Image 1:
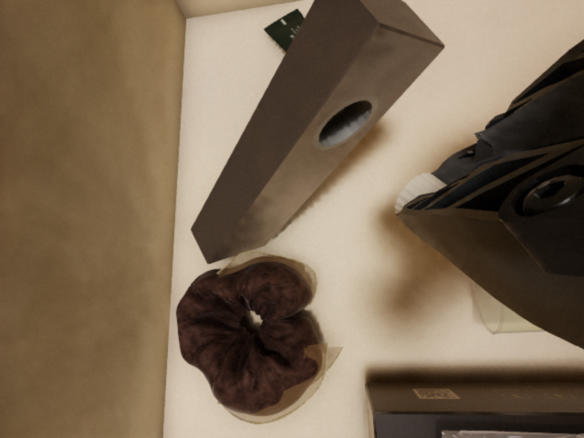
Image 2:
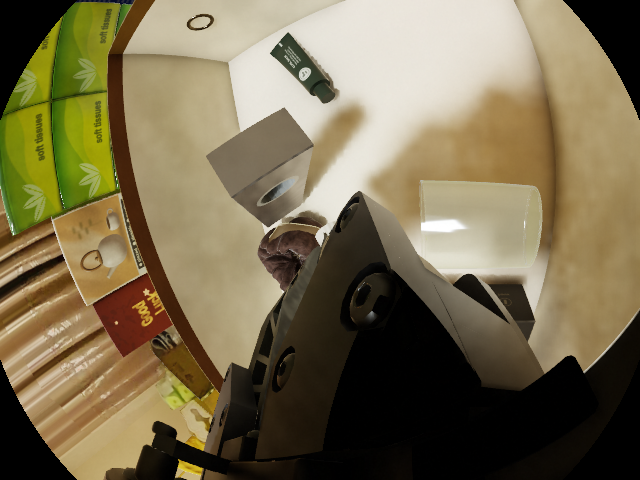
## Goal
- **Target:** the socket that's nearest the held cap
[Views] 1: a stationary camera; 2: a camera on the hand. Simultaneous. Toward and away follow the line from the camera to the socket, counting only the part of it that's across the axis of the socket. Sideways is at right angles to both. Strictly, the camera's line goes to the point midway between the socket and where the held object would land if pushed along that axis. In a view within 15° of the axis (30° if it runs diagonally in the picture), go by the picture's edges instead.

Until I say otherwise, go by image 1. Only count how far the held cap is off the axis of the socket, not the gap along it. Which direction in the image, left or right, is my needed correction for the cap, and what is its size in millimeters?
Left, 3.8 mm
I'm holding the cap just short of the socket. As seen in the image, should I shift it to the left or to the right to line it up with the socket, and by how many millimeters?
To the left, 3.8 mm
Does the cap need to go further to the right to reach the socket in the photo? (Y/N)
N
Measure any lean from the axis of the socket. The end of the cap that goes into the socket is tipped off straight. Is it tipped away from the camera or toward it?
away
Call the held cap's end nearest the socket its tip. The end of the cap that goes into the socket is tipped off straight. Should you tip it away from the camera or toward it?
toward
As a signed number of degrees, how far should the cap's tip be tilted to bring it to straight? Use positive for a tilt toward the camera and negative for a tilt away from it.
+21°
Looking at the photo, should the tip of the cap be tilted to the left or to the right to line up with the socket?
To the right.
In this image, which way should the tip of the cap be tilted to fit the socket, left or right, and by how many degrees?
Right, 16 degrees
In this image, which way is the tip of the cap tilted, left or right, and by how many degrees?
Left, 16 degrees
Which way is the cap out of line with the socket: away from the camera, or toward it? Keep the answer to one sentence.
It is out of line away from the camera.
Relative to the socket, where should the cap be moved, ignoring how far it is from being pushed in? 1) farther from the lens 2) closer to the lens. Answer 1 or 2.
2
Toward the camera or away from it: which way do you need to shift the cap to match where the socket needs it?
Toward
